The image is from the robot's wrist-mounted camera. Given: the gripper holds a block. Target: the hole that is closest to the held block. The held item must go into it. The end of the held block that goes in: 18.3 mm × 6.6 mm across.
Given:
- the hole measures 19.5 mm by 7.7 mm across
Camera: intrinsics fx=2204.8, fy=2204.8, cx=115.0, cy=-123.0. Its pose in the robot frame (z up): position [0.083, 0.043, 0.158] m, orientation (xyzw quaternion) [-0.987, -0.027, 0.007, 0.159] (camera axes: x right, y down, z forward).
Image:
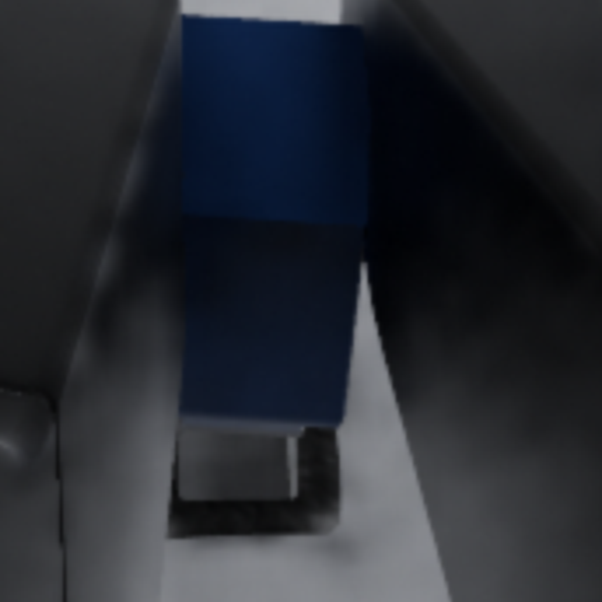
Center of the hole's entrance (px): (234, 342)
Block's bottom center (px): (248, 270)
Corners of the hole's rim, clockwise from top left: (170, 191), (288, 189), (300, 500), (177, 502)
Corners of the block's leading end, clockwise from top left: (199, 113), (312, 120), (301, 437), (181, 429)
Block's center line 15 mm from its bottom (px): (260, 191)
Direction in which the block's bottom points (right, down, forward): [0.02, 0.43, 0.90]

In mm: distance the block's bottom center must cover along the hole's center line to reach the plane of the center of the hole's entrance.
Unclear from nearly end-on: probably 6 to 21 mm. A look from the side would settle it.
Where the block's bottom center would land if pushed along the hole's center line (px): (235, 308)

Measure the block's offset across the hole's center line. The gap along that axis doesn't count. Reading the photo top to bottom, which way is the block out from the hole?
Toward the top

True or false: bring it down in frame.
True

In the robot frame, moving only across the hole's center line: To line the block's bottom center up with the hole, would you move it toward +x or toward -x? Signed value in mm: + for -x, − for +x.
0

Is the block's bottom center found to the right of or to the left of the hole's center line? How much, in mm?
0 mm

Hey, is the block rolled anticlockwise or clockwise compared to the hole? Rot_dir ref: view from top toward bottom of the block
Clockwise

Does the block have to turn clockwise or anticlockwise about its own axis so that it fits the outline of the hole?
Anticlockwise

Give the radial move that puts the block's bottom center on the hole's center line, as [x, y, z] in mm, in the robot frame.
[0.0, -2.1, 0.0]

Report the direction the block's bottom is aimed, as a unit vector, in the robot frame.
[0.02, -0.12, -0.99]

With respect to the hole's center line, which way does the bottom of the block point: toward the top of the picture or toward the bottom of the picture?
Down
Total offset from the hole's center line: 2 mm
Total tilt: 6.9°
